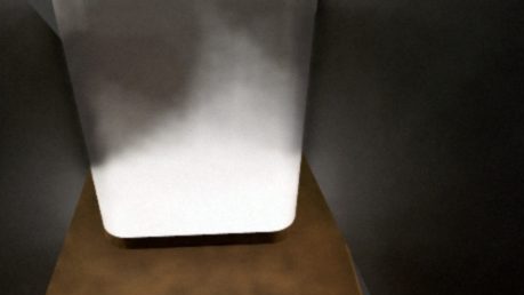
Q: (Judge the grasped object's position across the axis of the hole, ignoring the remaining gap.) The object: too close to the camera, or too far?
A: Too close
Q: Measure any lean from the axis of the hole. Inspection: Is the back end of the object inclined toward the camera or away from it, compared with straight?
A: The back end is inclined 7.8° away from the camera.
